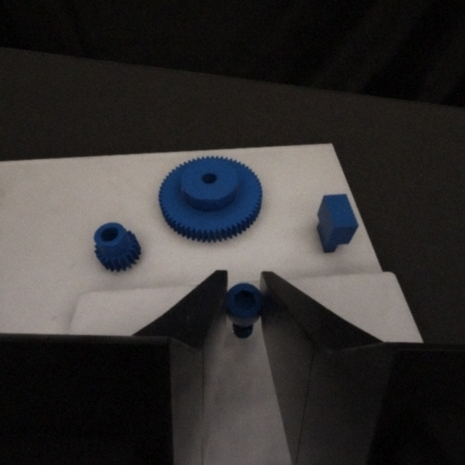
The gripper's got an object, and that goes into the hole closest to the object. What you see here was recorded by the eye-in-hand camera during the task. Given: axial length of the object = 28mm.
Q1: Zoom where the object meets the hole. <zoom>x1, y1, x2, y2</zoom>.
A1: <zoom>200, 260, 300, 360</zoom>
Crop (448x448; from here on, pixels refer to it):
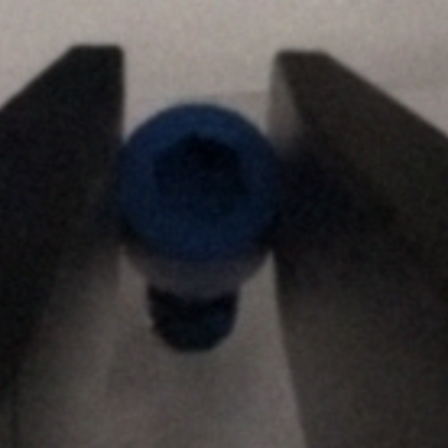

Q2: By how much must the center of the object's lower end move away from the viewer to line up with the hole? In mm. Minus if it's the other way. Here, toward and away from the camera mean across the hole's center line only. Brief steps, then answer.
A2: Leading end at (192, 306), hole at (189, 305)
Gap along the axis ≈ 8.2 mm
Pushed straight in, it lands at (191, 334)
Its miss has a component of 28.8 px toward the viewer
Scale that way ≈ 10.48 px/mm
Offset = 28.8 / 10.48 = 2.7 mm
So: +2.7

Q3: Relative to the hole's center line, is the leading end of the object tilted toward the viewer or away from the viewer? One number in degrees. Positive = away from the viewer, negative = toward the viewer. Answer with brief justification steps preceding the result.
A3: Leading end at (192, 306)
20 mm back along its center line: (196, 221)
If it were straight, that would be at (197, 224)
The difference has a component of 3.8 px away from the viewer
At about 12.27 px/mm, that's 3.8 / 12.27 = 0.3 mm
Its rear end leans asin(0.3 / 20) = 1° that way, so its leading end points toward the viewer
So: -1

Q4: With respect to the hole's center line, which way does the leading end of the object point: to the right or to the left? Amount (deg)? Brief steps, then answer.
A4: Leading end at (192, 306)
20 mm back along its center line: (196, 221)
If it were straight, that would be at (197, 224)
The difference has a component of 0.8 px to the left
At about 12.68 px/mm, that's 0.8 / 12.68 = 0.1 mm
Its rear end leans asin(0.1 / 20) = 0° that way
So: 0°
